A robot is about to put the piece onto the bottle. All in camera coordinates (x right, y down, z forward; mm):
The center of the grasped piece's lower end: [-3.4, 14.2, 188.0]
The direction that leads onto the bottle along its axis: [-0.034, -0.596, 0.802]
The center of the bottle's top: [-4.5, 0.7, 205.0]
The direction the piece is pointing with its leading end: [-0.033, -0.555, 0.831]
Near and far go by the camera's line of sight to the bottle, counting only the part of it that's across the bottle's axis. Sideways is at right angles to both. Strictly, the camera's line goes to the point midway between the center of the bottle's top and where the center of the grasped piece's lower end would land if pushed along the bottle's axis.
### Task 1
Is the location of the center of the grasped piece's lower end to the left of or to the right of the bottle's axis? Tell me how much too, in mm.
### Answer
right, 0.3 mm
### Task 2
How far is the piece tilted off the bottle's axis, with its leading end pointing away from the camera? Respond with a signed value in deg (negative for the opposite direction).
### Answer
+3
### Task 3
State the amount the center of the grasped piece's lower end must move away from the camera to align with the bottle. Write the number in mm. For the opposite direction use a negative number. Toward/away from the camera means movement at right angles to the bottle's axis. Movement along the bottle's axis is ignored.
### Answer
-0.6
